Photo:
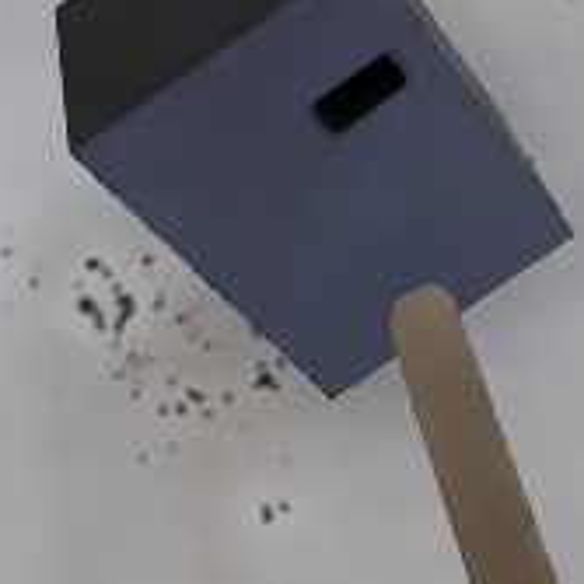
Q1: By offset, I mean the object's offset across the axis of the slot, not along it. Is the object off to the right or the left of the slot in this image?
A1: The left
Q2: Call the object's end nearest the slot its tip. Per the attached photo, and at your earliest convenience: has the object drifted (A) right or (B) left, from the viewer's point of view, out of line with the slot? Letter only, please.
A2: B
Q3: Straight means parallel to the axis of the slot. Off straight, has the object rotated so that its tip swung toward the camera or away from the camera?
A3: Toward the camera
